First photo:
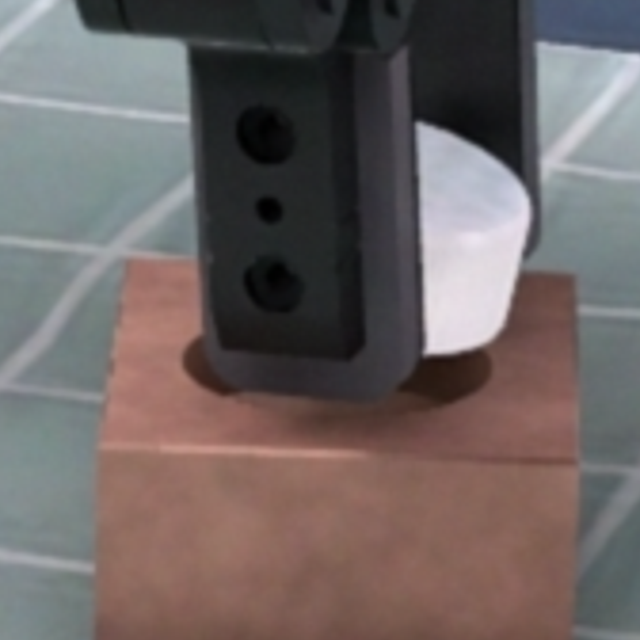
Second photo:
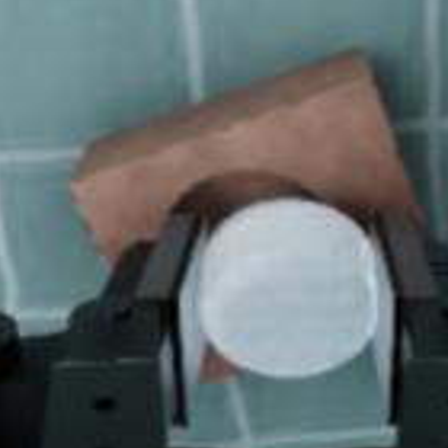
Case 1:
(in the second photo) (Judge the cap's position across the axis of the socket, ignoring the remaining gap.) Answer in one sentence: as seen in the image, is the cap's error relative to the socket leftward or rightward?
Its error is rightward.
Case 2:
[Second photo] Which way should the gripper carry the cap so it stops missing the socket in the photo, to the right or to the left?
It should carry it to the left.
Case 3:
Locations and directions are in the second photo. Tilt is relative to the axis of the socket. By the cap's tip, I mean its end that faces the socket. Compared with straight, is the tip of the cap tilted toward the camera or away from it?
The tip is tilted 13° toward the camera.
